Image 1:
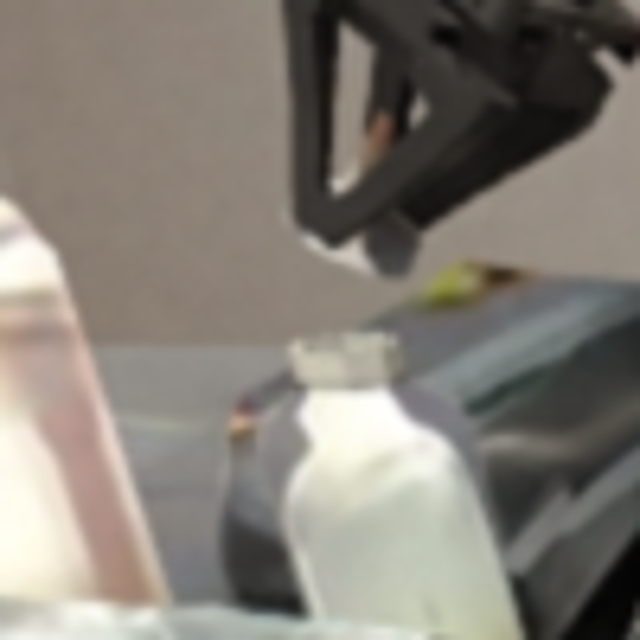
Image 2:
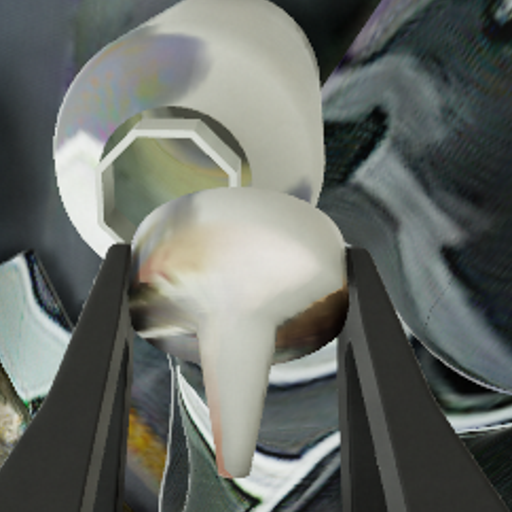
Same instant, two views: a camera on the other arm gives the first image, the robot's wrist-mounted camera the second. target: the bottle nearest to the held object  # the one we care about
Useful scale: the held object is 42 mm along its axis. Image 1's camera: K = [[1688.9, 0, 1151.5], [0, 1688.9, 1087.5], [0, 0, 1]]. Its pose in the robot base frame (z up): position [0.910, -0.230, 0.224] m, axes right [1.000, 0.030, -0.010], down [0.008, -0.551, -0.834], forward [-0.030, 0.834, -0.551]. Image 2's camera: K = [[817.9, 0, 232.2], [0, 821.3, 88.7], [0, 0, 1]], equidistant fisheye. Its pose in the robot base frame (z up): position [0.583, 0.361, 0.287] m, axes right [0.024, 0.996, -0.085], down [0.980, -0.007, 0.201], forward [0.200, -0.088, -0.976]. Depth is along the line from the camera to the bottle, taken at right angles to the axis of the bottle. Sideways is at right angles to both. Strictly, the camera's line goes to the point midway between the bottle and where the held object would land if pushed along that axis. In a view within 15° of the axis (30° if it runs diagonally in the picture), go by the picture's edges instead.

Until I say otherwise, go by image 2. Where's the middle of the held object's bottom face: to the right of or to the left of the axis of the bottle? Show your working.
Leading end at (238, 253), bottle at (165, 200)
Gap along the axis ≈ 24.8 mm
Pushed straight on, it lands at (248, 205)
Its miss has a component of 79.8 px to the right
Scale that way ≈ 4.9 px/mm
Offset = 79.8 / 4.9 = 16.3 mm
Answer: Right
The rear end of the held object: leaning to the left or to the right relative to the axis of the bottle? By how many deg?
Right, 12 degrees
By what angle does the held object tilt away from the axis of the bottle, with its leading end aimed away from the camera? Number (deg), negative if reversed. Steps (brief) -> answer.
Leading end at (238, 253)
30 mm back along its center line: (235, 408)
If it were straight, that would be at (221, 335)
The difference has a component of 80.2 px further from the camera
At about 5.74 px/mm, that's 80.2 / 5.74 = 14.0 mm
Its rear end leans asin(14.0 / 30) = 28° that way, so its leading end points nearer to the camera
Answer: -28
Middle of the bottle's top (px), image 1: (343, 343)
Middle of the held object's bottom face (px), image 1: (347, 248)
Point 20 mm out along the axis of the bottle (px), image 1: (325, 272)
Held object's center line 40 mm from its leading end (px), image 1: (385, 121)
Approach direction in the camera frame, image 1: [0.01, 0.83, 0.55]
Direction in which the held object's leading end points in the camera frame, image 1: [-0.50, 0.74, 0.45]
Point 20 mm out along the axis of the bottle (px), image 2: (147, 236)
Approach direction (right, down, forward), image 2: [0.09, -0.20, 0.98]
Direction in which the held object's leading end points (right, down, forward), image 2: [0.02, -0.67, 0.74]
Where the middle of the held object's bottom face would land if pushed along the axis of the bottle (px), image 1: (368, 333)
